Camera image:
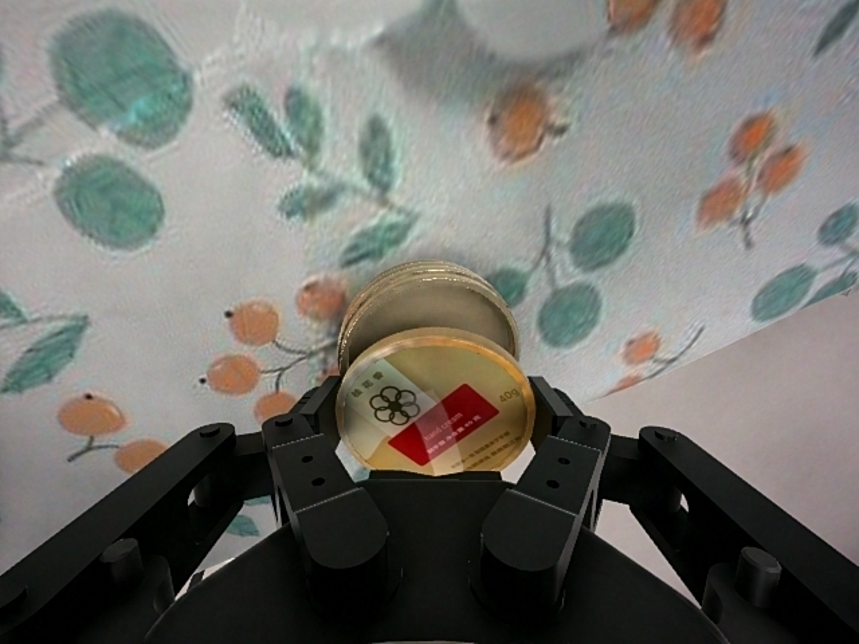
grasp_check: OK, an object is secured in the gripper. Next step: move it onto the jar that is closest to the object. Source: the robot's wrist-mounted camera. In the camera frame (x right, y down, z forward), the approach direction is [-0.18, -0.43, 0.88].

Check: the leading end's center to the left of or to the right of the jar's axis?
left
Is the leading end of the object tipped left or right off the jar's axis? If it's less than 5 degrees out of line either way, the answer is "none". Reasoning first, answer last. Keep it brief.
Leading end at (435, 410)
10 mm back along its center line: (435, 429)
If it were straight, that would be at (440, 428)
The difference has a component of 5.4 px left
At about 2.75 px/mm, that's 5.4 / 2.75 = 2.0 mm
Its tail end leans asin(2.0 / 10) = 12° that way, so its leading end points right
Answer: right
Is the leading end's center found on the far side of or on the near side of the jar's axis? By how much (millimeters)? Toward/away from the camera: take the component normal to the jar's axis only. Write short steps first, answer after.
Leading end at (435, 410), jar at (434, 365)
Gap along the axis ≈ 8.4 mm
Pushed straight on, it lands at (431, 397)
Its miss has a component of 29.4 px to the far side
Scale that way ≈ 2.01 px/mm
Offset = 29.4 / 2.01 = 14.6 mm
Answer: far side, 14.6 mm
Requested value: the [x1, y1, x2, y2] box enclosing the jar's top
[339, 277, 519, 434]
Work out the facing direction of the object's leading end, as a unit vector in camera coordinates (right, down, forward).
[0.01, -0.47, 0.88]
